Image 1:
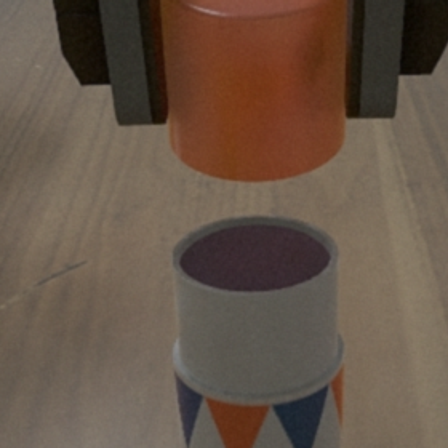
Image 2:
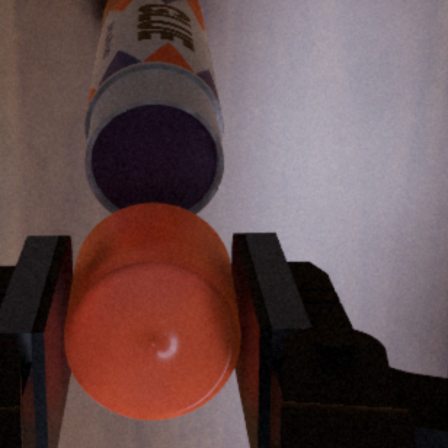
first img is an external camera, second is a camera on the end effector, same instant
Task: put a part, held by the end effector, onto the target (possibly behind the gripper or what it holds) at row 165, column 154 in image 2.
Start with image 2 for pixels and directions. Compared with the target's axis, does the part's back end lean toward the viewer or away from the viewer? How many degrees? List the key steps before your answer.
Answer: Leading end at (153, 277)
20 mm back along its center line: (152, 328)
If it were straight, that would be at (153, 345)
The difference has a component of 15.9 px toward the viewer
At about 5.6 px/mm, that's 15.9 / 5.6 = 2.8 mm
Its back end leans asin(2.8 / 20) = 8° that way, so its leading end points away from the viewer
=> Toward, 8°

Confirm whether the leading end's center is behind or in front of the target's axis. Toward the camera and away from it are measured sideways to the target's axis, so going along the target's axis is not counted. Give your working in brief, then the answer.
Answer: Image 2: leading end at (153, 277), target at (154, 165)
Image 1: leading end at (257, 134), target at (254, 251)
Let g be the gap along the axis, d the offset away from image 2's camera, and s the offset to the right in image 2
s ≈ -0.4 mm
In image 2 it looks 19.3 mm out along the axis: 0.41 g + 0.91 d = 19.3
In image 1 it looks 18.1 mm out along the axis: 0.88 g + 0.48 d + 0.02 s = 18.1
Solving: g = 11.9 mm, d = 15.8 mm
=> Behind
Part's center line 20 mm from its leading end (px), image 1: (253, 11)
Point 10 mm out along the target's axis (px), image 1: (252, 190)
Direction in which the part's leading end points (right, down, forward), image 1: [0.05, 0.76, 0.65]
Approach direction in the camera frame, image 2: [-0.02, -0.35, 0.93]
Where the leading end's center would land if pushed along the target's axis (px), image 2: (153, 244)
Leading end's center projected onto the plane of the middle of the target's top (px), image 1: (259, 204)
